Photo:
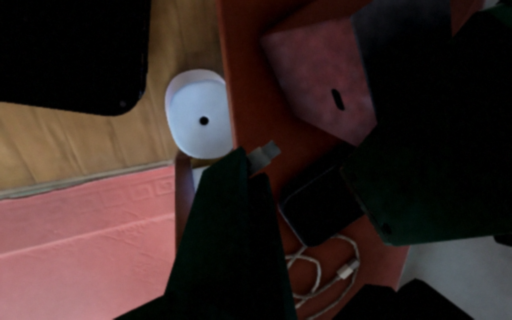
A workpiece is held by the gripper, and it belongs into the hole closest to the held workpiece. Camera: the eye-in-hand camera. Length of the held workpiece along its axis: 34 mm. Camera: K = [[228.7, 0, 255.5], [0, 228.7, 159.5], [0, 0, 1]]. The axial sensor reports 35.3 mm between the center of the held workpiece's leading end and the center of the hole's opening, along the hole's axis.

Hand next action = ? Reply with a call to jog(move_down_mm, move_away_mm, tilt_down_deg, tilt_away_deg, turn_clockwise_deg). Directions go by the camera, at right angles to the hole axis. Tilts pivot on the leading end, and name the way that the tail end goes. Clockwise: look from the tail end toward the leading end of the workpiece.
jog(-1.7, -4.5, -1, -13, 0)
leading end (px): (277,146)
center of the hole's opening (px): (337,99)
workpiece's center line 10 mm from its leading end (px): (260,157)
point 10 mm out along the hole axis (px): (320,111)
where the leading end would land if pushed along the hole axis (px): (336,105)
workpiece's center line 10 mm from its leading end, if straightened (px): (260,157)
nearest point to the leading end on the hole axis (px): (276,142)
